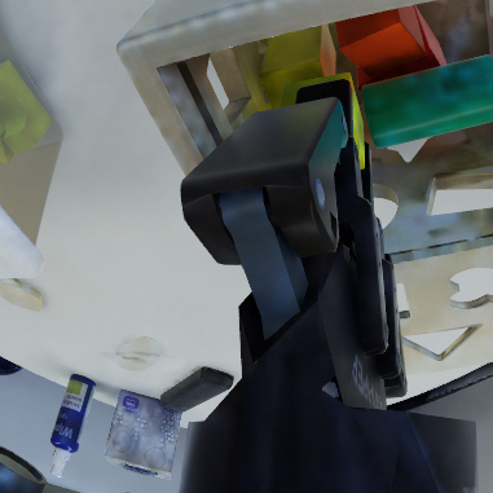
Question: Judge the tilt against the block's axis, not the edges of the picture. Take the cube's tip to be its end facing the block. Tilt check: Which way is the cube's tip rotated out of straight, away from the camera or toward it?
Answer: The tip is rotated 3° toward the camera.
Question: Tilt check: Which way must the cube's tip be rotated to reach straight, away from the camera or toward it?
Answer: The tip must be rotated 3° away from the camera.
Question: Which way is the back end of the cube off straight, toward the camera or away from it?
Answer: Away from the camera, by 3°.
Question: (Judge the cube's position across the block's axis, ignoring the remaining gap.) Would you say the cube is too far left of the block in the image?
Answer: No
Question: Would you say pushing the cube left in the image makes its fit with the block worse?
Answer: No
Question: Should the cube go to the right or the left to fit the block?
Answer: It should go to the left.
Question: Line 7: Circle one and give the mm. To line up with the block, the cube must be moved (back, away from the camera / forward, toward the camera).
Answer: Back, away from the camera, 3.2 mm
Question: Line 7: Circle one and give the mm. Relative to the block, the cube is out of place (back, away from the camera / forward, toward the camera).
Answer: Forward, toward the camera, 3.2 mm
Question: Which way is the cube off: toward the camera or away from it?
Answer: Toward the camera, 3.2 mm.
